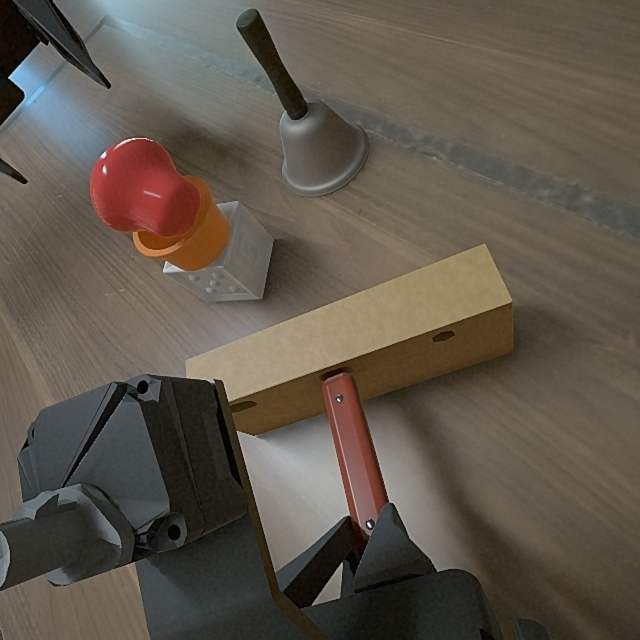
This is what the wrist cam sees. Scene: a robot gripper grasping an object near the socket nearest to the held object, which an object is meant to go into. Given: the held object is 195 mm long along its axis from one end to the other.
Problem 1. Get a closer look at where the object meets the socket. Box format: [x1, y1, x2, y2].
[260, 330, 430, 500]
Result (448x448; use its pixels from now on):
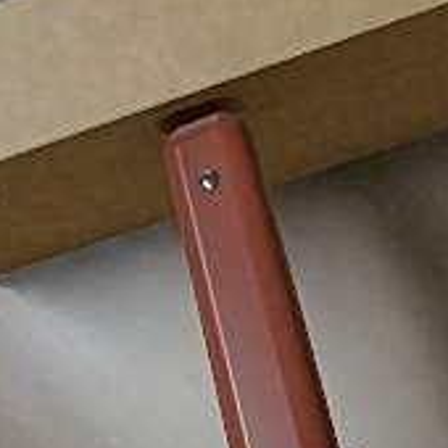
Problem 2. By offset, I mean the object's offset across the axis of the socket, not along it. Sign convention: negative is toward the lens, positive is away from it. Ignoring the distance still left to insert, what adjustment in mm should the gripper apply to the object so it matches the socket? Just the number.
4
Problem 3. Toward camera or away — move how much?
4 mm away from the camera.
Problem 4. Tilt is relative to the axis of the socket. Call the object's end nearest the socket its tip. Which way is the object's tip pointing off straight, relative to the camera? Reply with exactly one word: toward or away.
away
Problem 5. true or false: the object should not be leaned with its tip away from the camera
true
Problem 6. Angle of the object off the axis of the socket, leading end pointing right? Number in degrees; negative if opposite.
-1
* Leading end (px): [203, 124]
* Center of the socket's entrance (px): [199, 115]
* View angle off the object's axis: 63°
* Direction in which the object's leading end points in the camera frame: [-0.20, -0.80, 0.57]
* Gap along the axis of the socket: 4 mm
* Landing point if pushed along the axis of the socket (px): [199, 107]
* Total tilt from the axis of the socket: 7°
